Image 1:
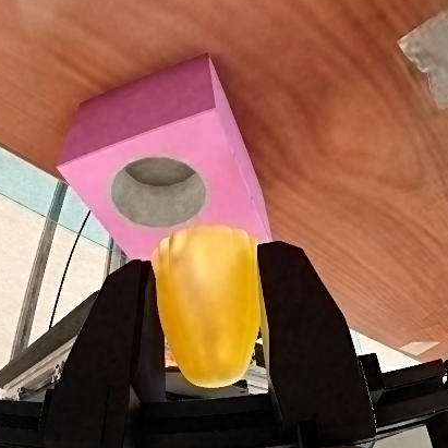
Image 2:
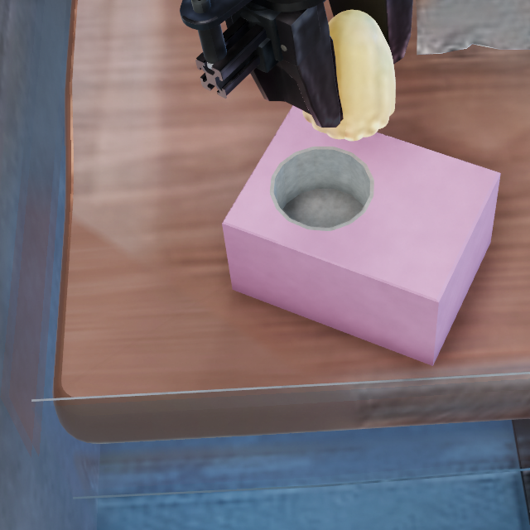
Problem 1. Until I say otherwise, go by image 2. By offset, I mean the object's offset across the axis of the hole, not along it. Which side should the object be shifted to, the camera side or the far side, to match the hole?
The camera side, 12.3 mm.
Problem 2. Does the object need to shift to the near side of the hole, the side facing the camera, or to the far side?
near
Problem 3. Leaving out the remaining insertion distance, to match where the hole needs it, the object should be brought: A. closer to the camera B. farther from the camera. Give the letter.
A
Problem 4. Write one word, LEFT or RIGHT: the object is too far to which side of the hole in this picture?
RIGHT
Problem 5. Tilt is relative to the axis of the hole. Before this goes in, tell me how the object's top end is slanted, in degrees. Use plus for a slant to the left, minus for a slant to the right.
-4°
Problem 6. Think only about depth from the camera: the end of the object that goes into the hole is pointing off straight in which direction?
Away from the camera
